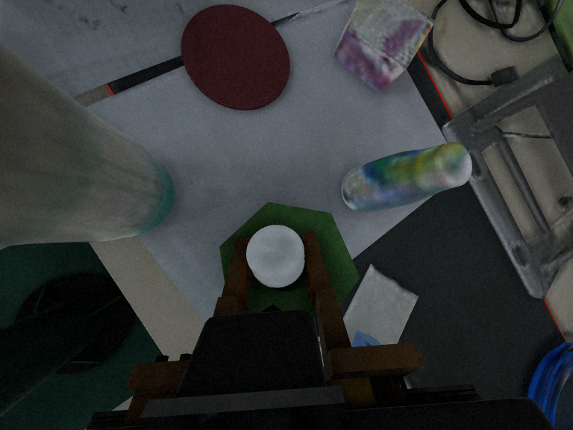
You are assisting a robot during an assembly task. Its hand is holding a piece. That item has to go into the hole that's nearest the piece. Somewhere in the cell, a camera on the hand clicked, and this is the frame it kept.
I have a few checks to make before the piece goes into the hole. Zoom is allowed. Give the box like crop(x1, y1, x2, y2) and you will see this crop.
crop(220, 200, 340, 320)
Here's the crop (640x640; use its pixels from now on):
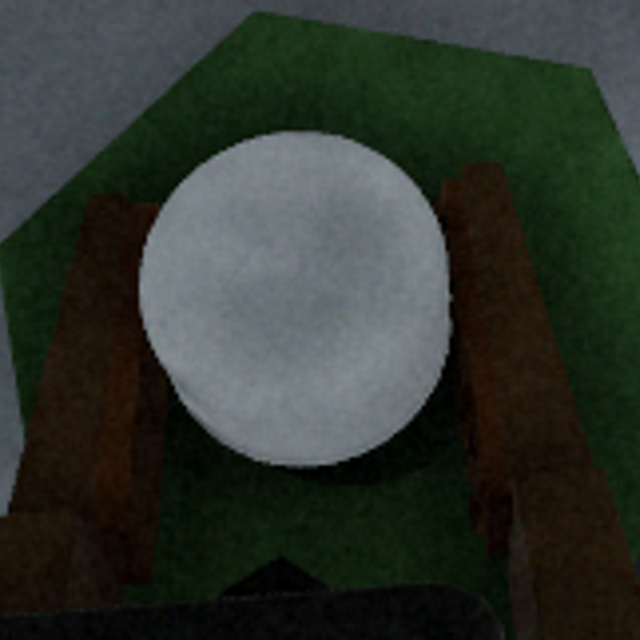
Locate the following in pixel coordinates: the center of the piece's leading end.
(307, 318)
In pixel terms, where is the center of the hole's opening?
(349, 324)
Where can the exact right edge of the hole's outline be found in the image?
(502, 322)
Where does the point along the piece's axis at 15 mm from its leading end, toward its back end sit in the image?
(292, 269)
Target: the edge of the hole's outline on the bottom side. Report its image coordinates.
(349, 485)
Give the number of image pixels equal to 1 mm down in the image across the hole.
8.8
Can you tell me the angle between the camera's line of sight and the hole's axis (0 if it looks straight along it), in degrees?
14.6°
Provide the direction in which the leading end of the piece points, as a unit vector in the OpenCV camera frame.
[0.06, 0.50, 0.87]
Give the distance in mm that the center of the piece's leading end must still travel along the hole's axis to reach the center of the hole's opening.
Hard to tell from nearly end-on: roughly 0 to 12 mm. A look from the side would help.
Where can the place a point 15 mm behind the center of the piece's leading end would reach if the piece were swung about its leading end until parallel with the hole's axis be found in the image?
(290, 277)
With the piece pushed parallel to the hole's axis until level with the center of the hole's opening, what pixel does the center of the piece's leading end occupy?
(314, 335)
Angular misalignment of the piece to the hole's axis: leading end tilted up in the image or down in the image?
Down
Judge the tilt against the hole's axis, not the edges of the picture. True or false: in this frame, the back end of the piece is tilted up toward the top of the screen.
True
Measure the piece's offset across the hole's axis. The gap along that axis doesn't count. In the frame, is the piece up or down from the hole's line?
It's down from the line in the frame.
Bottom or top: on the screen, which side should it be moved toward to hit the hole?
top
